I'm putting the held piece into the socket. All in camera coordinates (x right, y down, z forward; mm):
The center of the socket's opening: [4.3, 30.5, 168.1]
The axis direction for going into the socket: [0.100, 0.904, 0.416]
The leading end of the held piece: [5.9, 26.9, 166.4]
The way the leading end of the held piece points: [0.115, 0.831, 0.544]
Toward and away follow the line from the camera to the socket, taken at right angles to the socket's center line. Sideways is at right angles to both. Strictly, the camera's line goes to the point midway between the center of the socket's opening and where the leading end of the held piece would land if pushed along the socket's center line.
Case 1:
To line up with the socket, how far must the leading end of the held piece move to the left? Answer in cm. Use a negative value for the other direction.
0.20
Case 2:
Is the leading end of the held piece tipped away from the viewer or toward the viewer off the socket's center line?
Away
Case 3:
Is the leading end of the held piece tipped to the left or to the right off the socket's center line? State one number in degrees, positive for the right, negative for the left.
1
